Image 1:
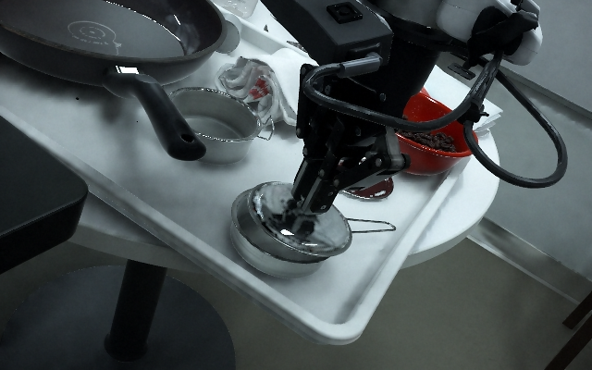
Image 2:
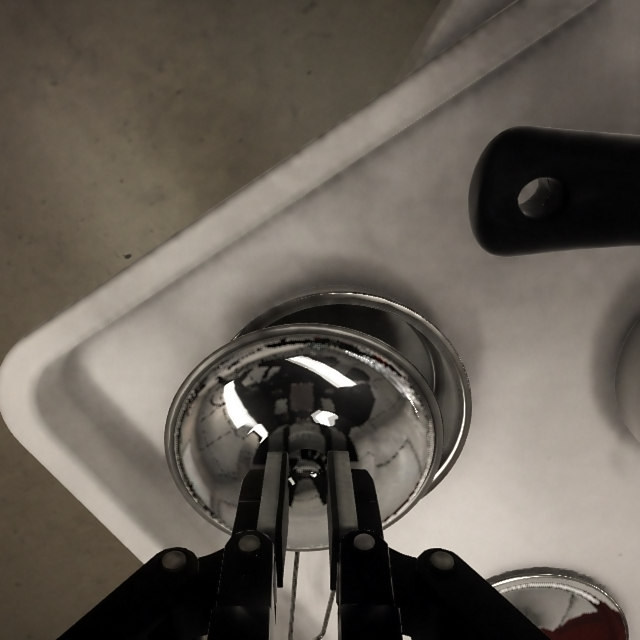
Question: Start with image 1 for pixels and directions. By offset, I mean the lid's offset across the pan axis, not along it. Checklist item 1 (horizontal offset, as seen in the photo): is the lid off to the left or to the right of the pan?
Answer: Right
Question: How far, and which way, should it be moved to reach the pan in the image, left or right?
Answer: 9.1 mm left
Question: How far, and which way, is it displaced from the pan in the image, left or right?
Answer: 9.1 mm right
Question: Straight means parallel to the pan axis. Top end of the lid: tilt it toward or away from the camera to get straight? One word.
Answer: toward
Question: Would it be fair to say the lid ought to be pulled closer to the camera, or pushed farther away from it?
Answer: pushed
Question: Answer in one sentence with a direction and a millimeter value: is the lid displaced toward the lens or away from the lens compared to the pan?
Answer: It is displaced 8.3 mm toward the lens.
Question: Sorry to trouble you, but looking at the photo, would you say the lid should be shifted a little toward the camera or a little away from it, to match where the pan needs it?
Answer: away
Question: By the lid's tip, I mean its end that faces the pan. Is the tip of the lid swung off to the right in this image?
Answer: No.
